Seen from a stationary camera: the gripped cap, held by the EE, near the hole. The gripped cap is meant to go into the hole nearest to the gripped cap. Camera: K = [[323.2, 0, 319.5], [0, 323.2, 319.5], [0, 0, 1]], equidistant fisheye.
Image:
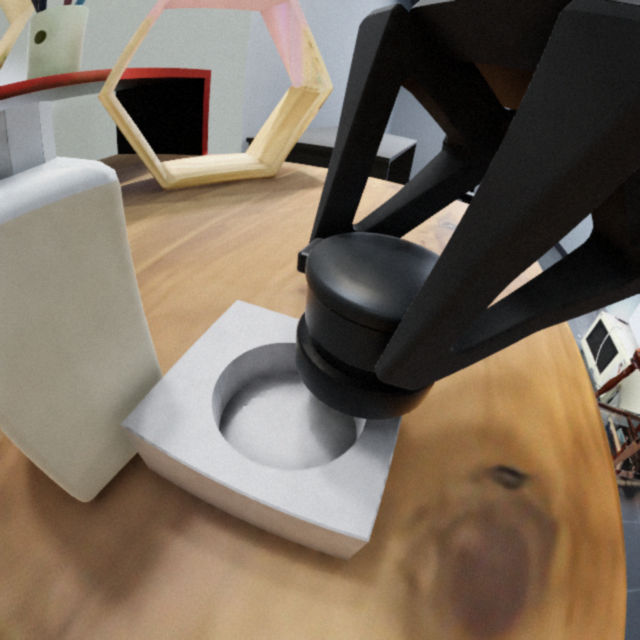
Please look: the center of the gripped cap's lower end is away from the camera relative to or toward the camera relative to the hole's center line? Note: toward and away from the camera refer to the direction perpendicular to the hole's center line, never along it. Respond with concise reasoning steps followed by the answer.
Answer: Bottom at (364, 362), hole at (290, 397)
Gap along the axis ≈ 3.6 mm
Pushed straight in, it lands at (362, 370)
Its miss has a component of 40.4 px away from the camera
Scale that way ≈ 2.49 px/mm
Offset = 40.4 / 2.49 = 16.2 mm
=> away
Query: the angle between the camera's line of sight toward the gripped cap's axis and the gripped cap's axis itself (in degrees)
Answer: 46 deg
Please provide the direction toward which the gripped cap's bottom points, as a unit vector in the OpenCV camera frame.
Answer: [-0.10, 0.78, 0.62]
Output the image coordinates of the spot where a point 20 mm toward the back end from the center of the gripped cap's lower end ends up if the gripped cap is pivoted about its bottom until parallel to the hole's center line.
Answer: (379, 311)
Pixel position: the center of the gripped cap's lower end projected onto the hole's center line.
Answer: (290, 389)
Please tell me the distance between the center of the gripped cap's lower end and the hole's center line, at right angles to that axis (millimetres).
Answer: 25.7 mm
